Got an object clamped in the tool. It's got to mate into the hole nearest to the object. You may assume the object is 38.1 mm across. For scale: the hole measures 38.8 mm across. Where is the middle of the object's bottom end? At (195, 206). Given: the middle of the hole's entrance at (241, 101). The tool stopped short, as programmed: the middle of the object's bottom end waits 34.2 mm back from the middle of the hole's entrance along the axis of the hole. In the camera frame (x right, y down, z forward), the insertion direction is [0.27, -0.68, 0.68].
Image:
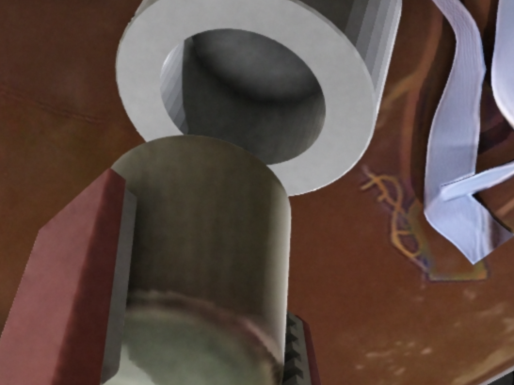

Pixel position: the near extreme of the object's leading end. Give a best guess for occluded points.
(223, 136)

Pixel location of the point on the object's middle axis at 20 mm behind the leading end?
(182, 280)

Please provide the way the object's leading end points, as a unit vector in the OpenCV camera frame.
[0.10, -0.65, 0.75]

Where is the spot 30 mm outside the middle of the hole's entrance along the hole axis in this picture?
(203, 191)

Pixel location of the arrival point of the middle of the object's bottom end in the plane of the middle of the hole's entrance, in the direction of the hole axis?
(239, 102)

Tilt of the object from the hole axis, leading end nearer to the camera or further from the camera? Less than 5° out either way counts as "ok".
Further

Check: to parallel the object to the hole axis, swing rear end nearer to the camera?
No

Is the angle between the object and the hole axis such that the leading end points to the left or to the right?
Left

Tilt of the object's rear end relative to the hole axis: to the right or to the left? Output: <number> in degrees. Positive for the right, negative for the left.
9
